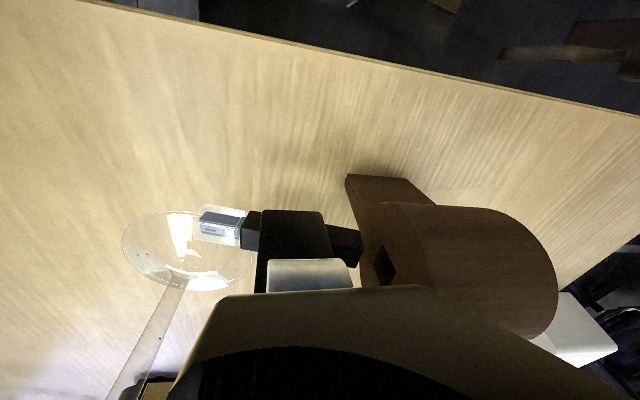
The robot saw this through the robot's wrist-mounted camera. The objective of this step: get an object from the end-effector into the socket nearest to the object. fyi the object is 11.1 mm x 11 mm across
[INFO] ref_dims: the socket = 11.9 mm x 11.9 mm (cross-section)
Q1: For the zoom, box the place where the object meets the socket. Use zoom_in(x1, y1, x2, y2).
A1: zoom_in(290, 190, 420, 320)
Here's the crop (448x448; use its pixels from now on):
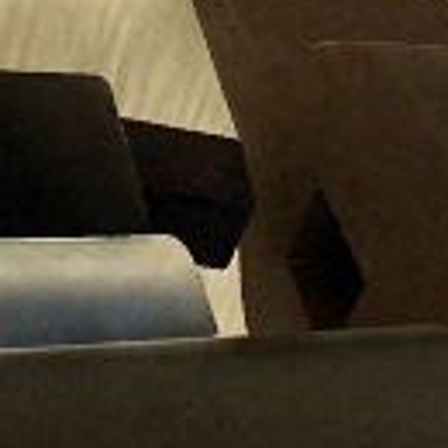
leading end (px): (237, 204)
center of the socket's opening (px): (321, 269)
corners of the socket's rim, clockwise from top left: (319, 183), (367, 283), (324, 359), (285, 258)
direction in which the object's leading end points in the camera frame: [0.98, 0.19, 0.07]
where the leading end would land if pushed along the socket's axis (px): (279, 205)
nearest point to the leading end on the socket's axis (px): (273, 269)
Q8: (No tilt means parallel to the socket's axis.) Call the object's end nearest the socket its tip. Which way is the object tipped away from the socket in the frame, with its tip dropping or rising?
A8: dropping
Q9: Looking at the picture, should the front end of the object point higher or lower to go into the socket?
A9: higher
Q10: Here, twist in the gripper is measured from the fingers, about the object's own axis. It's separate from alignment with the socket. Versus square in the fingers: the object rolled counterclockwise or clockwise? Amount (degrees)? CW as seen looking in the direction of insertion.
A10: counterclockwise, 2.2°
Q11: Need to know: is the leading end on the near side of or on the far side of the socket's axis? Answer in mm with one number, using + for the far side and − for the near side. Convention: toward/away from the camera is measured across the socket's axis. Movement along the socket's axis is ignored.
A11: 9.0
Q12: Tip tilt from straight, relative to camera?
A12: 3.6° toward the camera.
